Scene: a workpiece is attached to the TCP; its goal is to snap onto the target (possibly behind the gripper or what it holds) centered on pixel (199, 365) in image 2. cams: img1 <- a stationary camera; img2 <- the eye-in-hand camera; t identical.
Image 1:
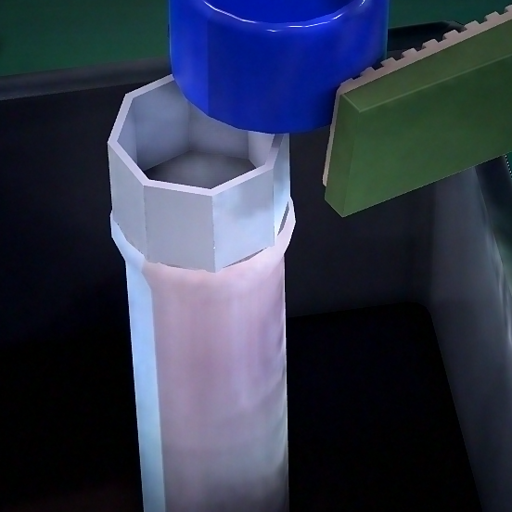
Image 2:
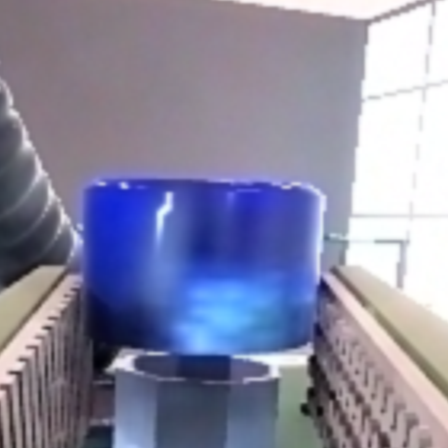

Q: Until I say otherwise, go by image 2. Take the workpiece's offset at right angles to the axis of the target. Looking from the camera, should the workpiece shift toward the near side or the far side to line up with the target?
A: Far side
